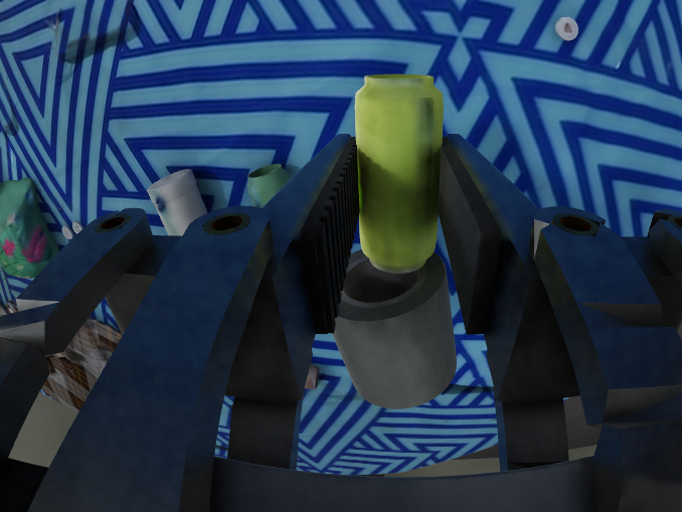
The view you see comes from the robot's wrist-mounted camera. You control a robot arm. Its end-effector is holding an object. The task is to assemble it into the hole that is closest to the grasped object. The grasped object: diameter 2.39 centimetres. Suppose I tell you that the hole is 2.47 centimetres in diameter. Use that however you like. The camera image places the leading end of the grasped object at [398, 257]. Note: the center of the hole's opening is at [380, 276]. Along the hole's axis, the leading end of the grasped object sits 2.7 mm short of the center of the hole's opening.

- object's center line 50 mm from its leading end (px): [399, 98]
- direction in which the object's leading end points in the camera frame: [0.01, 0.89, 0.47]
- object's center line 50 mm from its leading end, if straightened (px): [363, 101]
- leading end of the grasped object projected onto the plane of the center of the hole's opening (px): [399, 263]
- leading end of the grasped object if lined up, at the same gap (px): [378, 269]
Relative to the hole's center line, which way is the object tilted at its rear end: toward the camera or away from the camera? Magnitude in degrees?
toward, 1 deg
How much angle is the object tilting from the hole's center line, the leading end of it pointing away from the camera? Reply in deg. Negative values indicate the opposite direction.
1
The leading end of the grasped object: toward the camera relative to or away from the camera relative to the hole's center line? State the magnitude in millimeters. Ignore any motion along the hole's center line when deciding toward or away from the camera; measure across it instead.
away, 4.6 mm
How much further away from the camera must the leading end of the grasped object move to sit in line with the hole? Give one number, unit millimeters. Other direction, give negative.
-4.6
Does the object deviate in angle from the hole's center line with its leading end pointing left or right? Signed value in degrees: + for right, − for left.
-11
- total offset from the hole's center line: 8.3 mm
